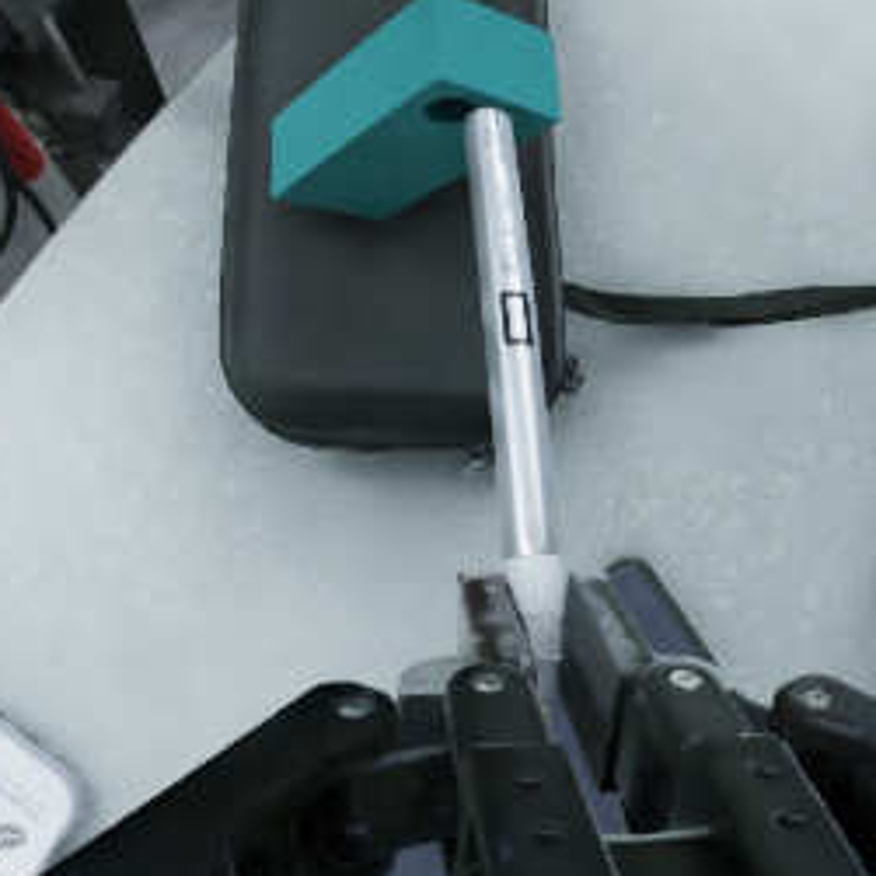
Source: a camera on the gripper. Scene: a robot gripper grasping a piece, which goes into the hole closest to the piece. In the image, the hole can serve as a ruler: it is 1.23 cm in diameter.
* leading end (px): [486, 120]
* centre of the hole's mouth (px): [451, 110]
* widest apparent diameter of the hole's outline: 55 px
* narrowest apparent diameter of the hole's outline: 25 px
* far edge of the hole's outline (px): [452, 122]
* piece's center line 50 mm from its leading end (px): [509, 318]
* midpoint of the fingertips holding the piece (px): [530, 628]
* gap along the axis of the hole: 5.7 mm
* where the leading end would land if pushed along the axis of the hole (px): [485, 98]

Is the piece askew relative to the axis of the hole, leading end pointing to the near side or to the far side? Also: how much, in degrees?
far side, 11°

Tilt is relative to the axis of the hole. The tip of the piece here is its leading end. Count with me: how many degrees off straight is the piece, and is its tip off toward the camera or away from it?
11 degrees, away from the camera.

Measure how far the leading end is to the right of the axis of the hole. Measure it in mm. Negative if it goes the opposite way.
+7.7

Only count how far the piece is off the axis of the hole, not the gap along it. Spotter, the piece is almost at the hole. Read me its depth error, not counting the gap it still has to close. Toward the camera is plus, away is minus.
+5.0 mm

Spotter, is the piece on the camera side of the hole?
Yes
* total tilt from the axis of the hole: 11°
